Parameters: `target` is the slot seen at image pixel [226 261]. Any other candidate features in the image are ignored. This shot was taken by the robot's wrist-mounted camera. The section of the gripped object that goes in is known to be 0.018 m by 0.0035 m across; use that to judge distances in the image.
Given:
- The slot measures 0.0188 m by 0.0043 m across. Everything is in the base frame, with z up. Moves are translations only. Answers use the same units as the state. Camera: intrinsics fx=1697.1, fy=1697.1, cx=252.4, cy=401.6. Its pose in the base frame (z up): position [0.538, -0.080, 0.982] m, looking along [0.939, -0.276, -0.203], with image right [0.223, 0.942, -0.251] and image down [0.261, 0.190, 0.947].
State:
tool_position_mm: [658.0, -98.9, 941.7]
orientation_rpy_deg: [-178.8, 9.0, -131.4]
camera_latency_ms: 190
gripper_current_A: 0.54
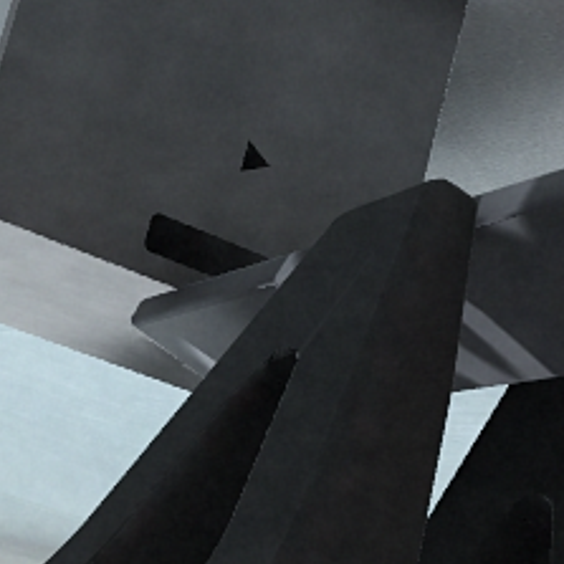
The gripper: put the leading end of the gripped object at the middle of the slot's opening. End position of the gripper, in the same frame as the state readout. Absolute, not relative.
[663.2, -101.4, 929.5]
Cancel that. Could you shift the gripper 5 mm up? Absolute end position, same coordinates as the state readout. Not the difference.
[658.0, -98.9, 946.7]
